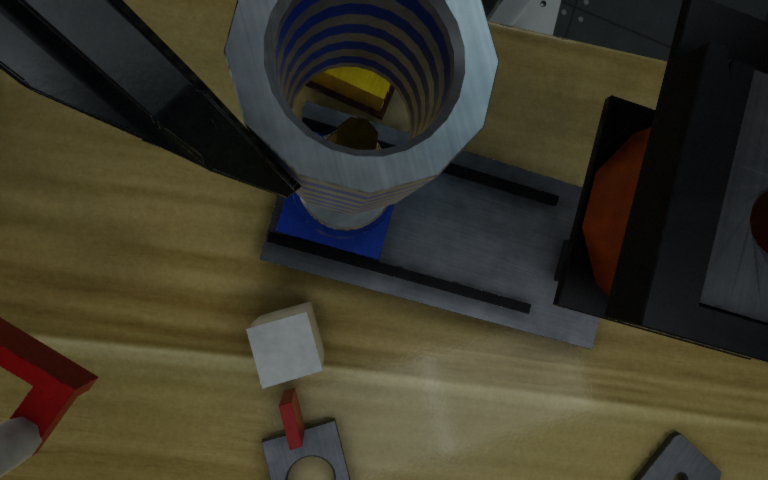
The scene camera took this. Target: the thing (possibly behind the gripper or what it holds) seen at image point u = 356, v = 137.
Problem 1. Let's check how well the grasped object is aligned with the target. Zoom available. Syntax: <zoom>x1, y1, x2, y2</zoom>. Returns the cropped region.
<zoom>200, 10, 460, 270</zoom>
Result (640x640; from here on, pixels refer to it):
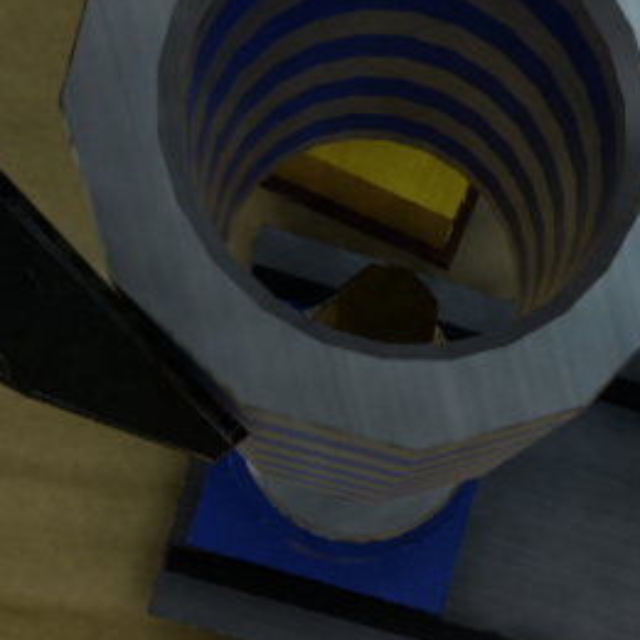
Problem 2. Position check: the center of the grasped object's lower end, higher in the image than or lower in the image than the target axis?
higher
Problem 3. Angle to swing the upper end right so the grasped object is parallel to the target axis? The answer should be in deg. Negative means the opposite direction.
-1
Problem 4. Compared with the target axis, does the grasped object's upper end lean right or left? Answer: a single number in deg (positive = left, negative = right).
-1
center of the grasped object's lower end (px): x=371, y=288
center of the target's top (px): x=385, y=313
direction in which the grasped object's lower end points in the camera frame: [-0.14, 0.03, 0.99]
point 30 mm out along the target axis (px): x=406, y=225
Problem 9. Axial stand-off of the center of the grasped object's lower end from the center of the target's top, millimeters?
Hard to tell from nearly end-on: about 0 to 8 mm. A side view would settle it.
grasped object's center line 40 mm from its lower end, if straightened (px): x=395, y=138
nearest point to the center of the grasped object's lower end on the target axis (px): x=387, y=307
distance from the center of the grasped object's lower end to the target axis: 2.7 mm
